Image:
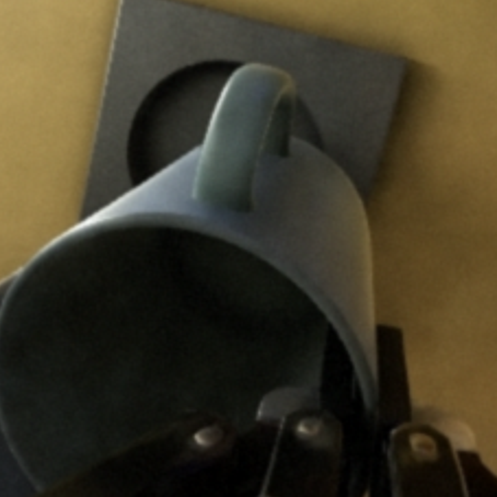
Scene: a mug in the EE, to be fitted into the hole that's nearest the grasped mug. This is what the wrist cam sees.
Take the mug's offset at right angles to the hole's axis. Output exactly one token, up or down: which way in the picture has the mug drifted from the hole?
down
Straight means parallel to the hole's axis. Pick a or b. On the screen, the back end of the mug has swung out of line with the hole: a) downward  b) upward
a
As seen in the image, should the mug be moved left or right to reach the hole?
Left
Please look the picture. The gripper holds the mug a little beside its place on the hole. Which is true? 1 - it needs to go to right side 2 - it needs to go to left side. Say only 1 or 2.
2
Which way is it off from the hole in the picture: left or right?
Right
